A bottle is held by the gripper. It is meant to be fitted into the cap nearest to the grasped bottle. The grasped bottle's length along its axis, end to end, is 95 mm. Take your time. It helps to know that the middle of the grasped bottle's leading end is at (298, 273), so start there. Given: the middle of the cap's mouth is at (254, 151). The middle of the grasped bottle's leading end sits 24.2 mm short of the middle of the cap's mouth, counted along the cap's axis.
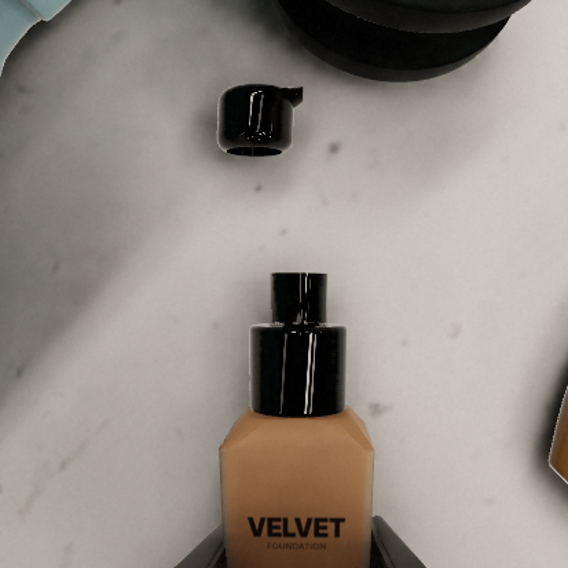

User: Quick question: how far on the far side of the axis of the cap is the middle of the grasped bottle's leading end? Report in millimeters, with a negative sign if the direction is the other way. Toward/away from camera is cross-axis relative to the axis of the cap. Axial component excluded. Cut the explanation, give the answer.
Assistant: -2

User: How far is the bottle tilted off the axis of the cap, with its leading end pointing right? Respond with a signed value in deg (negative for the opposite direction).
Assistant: -1.2

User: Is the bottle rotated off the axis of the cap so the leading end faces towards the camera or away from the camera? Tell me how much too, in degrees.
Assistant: Away, 1.6°

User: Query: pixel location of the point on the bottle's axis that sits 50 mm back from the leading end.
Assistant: (298, 519)

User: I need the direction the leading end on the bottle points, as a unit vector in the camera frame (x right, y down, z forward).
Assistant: [0.00, -0.98, -0.19]

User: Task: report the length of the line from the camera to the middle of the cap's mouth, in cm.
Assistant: 13.2 cm

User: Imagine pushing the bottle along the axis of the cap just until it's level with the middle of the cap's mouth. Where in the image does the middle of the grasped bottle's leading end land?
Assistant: (302, 150)

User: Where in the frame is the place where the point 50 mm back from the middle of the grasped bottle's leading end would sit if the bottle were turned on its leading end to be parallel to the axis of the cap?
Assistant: (293, 516)
